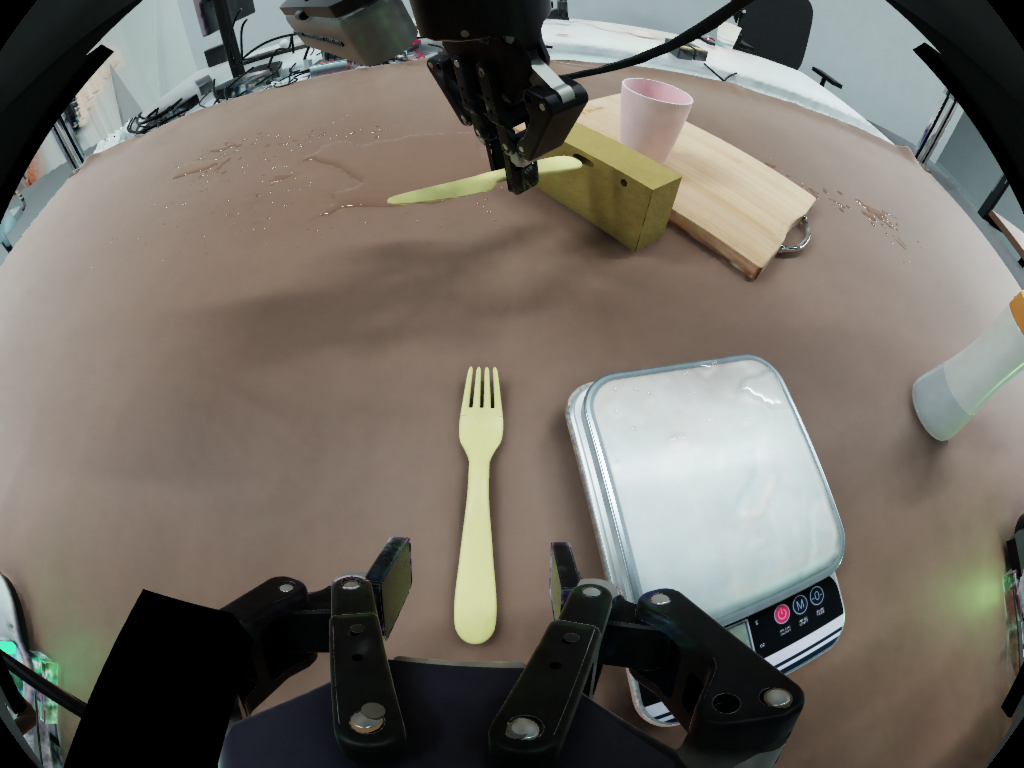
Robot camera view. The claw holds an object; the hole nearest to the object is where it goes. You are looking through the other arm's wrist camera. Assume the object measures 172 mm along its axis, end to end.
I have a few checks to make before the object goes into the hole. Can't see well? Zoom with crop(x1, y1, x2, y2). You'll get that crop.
crop(520, 110, 620, 210)
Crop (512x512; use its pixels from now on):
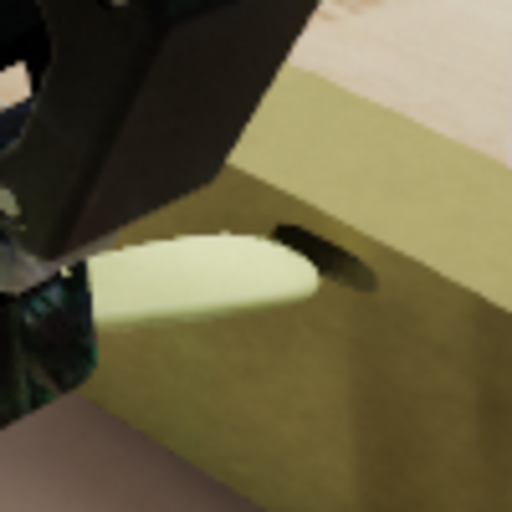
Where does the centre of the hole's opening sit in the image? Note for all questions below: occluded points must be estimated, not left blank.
[324, 257]
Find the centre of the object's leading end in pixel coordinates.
[297, 261]
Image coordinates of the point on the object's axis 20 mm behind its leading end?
[214, 274]
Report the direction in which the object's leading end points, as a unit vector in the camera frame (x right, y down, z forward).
[0.75, -0.45, 0.48]
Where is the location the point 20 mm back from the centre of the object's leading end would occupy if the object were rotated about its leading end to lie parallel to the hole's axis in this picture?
[212, 292]
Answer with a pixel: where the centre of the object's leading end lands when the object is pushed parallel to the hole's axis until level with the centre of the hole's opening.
[332, 249]
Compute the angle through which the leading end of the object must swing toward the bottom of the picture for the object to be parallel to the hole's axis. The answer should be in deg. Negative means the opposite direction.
-8
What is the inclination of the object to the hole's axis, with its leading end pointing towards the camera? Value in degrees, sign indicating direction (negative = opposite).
-6
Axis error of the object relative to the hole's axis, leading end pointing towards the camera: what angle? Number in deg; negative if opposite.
-6
